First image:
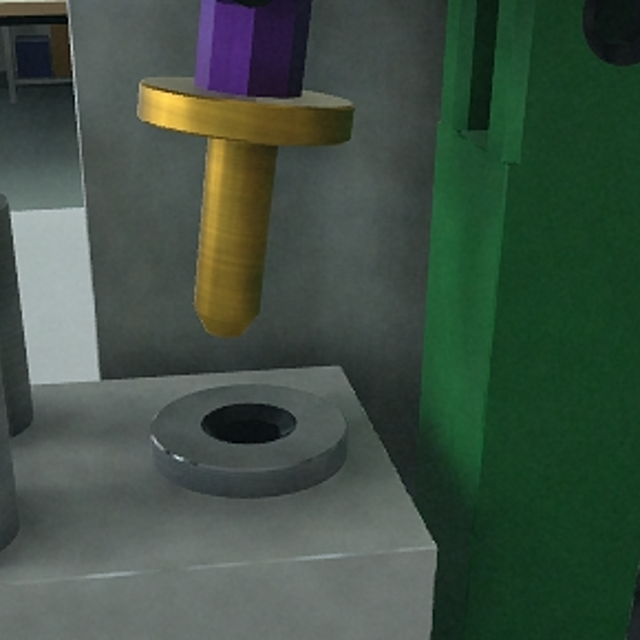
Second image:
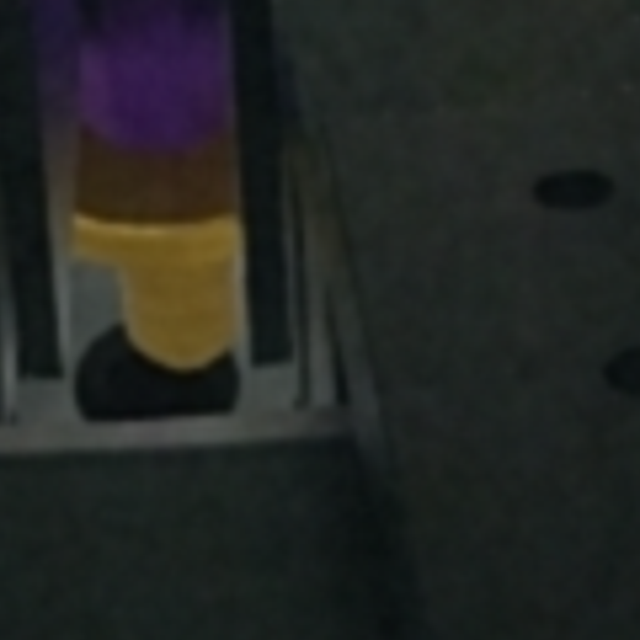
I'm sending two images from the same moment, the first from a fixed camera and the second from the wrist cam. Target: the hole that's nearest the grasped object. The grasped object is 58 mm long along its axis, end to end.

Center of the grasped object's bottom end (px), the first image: (224, 331)
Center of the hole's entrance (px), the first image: (249, 423)
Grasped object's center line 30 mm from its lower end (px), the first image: (249, 72)
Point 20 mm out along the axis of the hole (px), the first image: (246, 276)
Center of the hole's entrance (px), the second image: (156, 384)
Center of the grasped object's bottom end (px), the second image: (186, 344)
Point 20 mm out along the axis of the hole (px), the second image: (139, 254)
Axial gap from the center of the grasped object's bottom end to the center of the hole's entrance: 15 mm
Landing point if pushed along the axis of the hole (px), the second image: (196, 432)
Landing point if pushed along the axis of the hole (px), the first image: (227, 438)

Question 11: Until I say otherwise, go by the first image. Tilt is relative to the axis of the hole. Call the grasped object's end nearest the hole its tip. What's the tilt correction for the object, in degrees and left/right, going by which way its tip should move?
6.8° right

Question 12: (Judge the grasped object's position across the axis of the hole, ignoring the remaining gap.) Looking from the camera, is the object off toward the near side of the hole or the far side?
Near side

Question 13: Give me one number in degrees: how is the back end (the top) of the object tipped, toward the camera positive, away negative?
-3.3°

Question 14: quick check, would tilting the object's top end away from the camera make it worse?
yes
